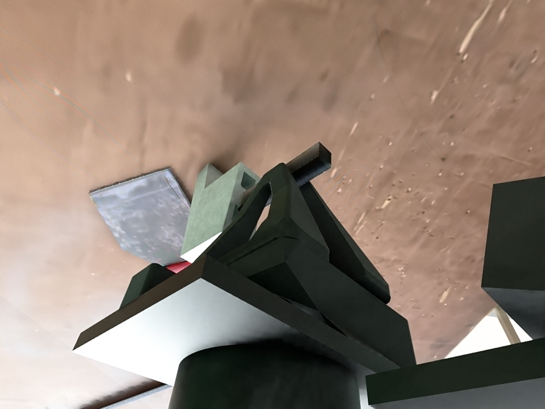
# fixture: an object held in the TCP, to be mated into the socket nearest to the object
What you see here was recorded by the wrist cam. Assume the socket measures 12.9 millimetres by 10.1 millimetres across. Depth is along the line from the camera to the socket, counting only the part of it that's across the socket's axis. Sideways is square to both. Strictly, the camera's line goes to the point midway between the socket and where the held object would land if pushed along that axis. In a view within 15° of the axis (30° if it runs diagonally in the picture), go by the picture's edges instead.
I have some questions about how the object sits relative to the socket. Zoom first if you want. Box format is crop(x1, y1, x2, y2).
crop(180, 160, 280, 260)
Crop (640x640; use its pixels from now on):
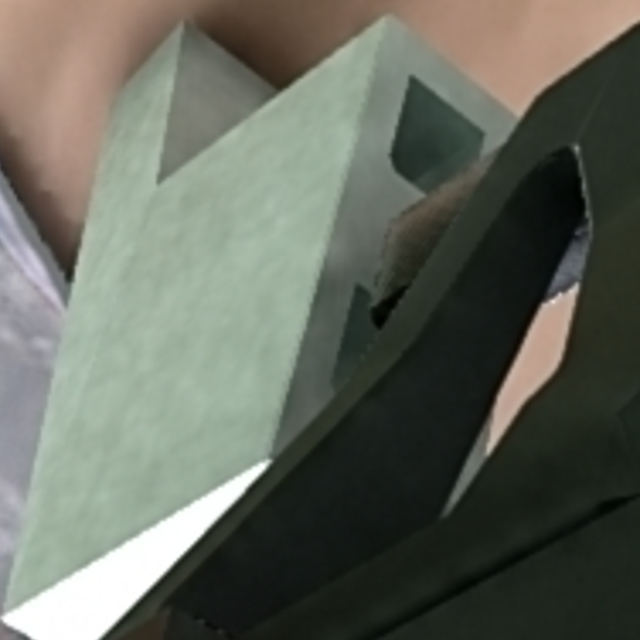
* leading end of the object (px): [417, 296]
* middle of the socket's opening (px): [385, 366]
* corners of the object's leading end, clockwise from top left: [389, 219], [465, 274], [445, 374], [365, 319]
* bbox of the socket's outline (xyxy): [327, 281, 439, 453]
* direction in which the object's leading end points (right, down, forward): [-0.70, 0.40, 0.59]
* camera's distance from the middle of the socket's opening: 19.5 cm
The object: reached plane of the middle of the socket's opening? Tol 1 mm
no
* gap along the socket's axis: 4 mm
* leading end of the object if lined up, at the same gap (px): [415, 348]
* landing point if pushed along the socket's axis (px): [387, 314]
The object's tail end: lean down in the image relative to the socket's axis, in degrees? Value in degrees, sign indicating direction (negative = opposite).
0
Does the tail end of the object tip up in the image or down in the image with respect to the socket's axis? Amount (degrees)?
0 deg
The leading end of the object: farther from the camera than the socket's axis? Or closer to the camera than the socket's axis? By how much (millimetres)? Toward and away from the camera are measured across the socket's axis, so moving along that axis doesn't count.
4 mm farther
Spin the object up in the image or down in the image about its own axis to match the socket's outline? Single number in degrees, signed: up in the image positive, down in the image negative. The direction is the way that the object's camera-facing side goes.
1
